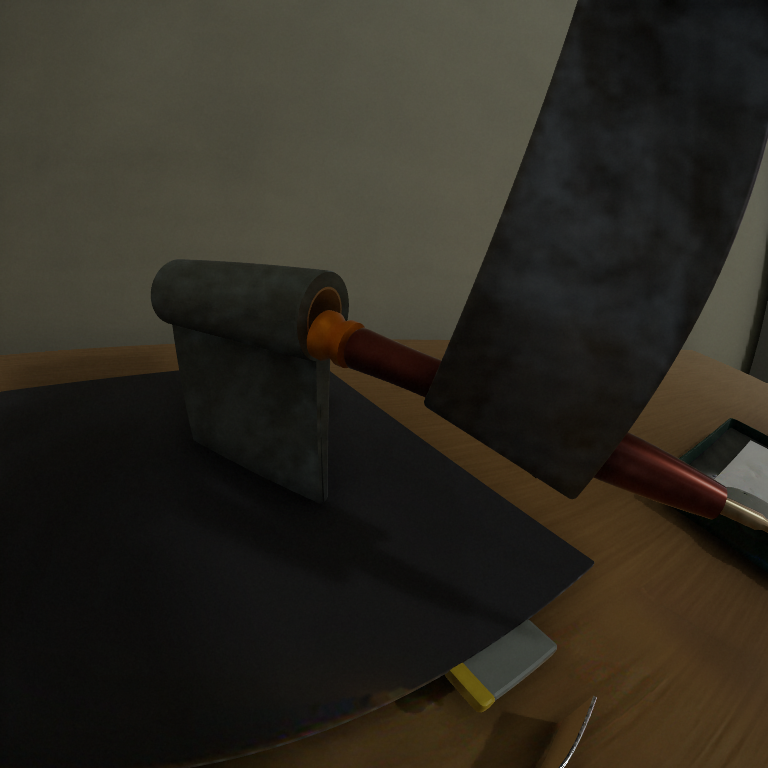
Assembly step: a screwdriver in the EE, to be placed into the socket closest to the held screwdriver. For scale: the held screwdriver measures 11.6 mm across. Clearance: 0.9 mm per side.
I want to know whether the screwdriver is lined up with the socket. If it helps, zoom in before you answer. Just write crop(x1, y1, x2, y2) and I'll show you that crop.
crop(190, 180, 470, 460)
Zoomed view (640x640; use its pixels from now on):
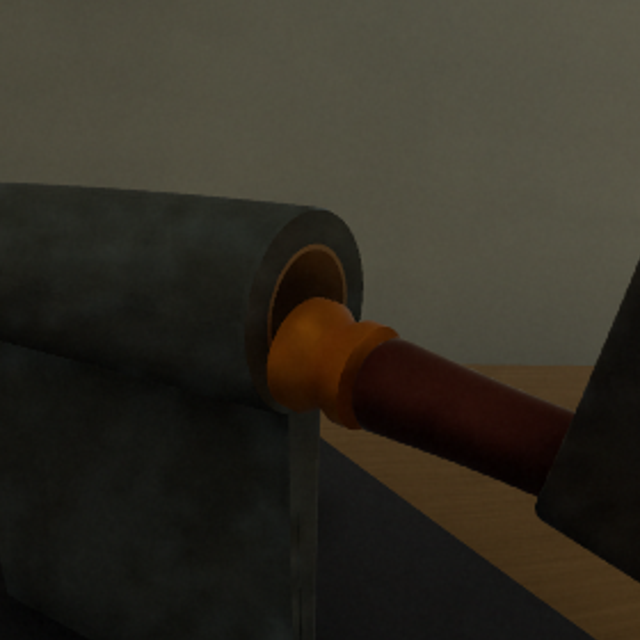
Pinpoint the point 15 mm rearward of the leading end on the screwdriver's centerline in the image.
(425, 400)
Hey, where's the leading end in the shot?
(302, 351)
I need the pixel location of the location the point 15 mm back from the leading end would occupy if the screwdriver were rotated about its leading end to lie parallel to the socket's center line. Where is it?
(435, 381)
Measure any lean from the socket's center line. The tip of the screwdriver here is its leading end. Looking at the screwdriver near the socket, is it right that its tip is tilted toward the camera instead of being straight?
No
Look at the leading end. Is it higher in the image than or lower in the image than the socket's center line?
Lower
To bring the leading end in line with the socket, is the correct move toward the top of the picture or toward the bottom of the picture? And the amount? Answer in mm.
4.0 mm up
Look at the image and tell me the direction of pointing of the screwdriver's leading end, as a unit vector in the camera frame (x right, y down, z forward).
[-0.83, -0.37, 0.42]
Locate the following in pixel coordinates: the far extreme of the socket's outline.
(341, 320)
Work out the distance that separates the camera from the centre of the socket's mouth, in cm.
9.1 cm
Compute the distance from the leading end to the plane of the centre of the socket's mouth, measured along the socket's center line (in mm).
2.3
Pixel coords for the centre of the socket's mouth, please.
(309, 312)
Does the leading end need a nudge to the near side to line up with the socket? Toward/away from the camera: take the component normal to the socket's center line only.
No
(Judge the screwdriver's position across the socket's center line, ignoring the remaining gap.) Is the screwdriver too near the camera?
Yes
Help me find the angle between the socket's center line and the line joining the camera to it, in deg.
57
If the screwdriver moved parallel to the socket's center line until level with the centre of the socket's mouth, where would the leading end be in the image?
(283, 347)
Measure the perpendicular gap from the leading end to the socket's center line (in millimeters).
5.2
